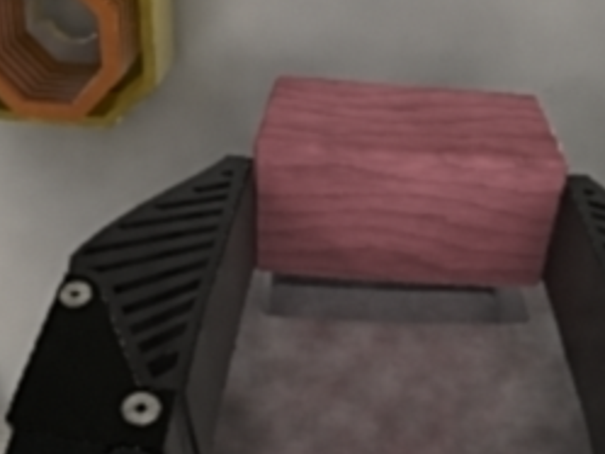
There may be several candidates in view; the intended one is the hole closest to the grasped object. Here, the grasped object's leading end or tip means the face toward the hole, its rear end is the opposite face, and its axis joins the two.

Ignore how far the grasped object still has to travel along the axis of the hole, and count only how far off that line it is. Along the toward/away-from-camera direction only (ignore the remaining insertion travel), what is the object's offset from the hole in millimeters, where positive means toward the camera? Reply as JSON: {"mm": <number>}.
{"mm": 3.9}
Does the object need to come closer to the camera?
No.
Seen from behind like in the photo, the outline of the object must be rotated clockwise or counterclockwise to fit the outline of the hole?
counterclockwise
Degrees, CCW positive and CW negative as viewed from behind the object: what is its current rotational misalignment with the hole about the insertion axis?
-2°
